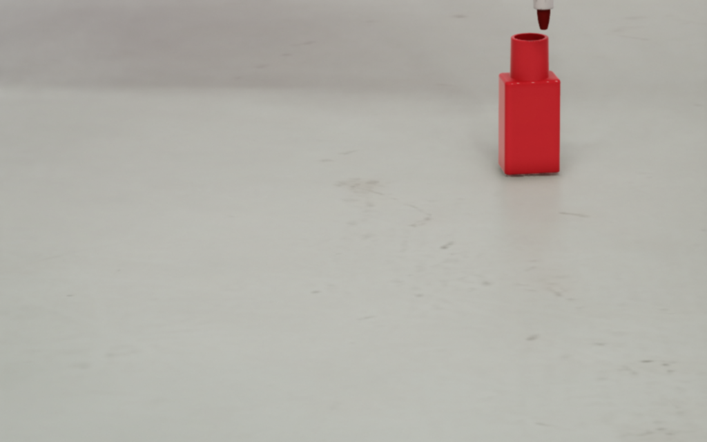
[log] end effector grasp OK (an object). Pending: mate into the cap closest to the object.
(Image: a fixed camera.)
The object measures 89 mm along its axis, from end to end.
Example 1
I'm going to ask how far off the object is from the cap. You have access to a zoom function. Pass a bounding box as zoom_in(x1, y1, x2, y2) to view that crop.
zoom_in(490, 0, 590, 100)
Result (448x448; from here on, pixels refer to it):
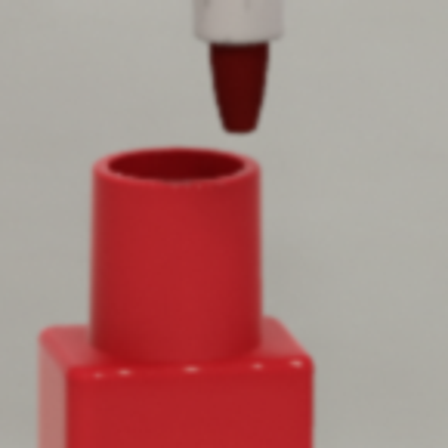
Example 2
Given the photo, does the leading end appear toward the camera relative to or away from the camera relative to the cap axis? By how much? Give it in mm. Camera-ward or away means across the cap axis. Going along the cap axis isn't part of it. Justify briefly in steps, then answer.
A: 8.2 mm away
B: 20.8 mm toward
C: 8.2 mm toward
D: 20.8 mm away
Leading end at (239, 132), cap at (176, 165)
Gap along the axis ≈ 3.7 mm
Pushed straight in, it lands at (239, 200)
Its miss has a component of 34.5 px toward the camera
Scale that way ≈ 4.23 px/mm
Offset = 34.5 / 4.23 = 8.2 mm
=> C
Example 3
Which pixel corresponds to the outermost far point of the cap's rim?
(176, 150)
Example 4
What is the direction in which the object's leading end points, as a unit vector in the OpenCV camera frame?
[0.03, 0.96, 0.28]
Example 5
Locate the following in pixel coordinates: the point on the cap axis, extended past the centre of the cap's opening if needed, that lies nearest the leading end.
(176, 98)
